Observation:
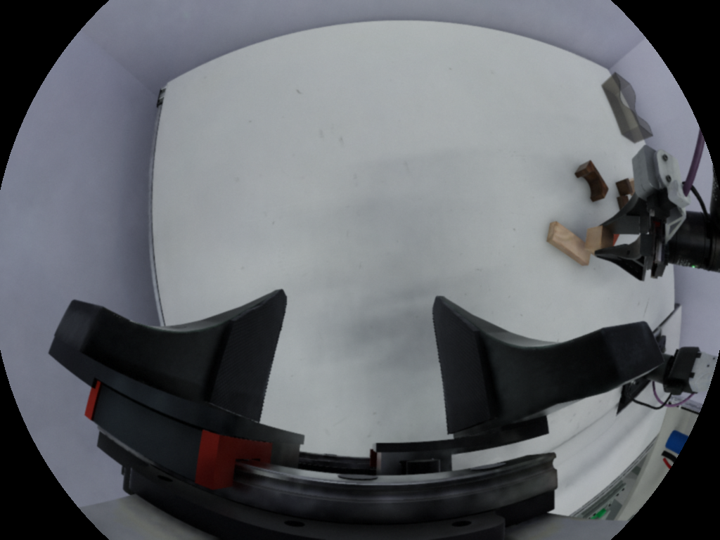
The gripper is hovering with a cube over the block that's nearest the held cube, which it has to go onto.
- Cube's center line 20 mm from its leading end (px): (602, 241)
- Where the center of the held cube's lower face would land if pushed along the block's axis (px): (575, 245)
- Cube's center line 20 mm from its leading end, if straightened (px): (602, 241)
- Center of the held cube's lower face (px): (591, 243)
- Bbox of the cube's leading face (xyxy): [584, 228, 598, 257]
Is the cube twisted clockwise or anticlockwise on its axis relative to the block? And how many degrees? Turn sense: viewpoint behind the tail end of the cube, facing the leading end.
2° anticlockwise
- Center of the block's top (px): (573, 244)
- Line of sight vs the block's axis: 49°
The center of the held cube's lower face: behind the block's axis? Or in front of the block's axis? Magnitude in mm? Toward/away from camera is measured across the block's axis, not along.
Can't tell exactly from this view: somewhere between 3.0 mm in front and 8.0 mm behind. I'd look again from closer, or from another side.
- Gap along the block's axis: 33.0 mm
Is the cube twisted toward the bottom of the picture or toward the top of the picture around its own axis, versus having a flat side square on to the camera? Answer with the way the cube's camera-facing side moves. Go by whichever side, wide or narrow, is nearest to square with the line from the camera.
Up
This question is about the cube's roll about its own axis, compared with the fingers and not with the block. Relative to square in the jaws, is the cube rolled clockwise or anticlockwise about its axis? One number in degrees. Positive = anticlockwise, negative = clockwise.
-2
